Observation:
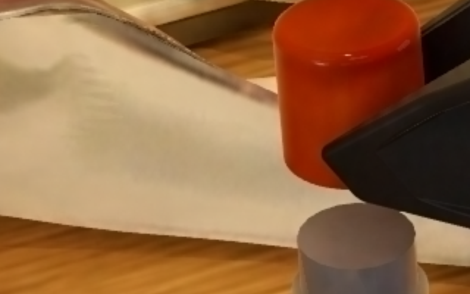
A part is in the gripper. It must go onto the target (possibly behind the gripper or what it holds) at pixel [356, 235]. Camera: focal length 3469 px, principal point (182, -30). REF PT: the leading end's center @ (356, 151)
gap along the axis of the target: 16 mm

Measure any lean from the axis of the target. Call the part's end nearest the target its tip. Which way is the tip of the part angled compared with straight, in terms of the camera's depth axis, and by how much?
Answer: Toward the camera, 2°
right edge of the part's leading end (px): (430, 146)

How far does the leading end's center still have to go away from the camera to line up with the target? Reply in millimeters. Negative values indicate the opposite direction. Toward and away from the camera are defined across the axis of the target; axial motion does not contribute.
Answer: -3

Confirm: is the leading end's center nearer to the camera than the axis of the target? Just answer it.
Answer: no
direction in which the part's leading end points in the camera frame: [0.09, 0.88, 0.47]
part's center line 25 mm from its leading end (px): (347, 32)
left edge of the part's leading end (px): (283, 156)
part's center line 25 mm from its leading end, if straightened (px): (350, 34)

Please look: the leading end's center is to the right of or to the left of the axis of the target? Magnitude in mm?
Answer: right, 1 mm

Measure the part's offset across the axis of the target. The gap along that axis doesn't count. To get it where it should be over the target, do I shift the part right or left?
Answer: left
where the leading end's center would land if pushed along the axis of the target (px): (360, 224)

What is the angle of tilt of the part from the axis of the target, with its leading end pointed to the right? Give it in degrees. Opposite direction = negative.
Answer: 1
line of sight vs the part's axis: 59°
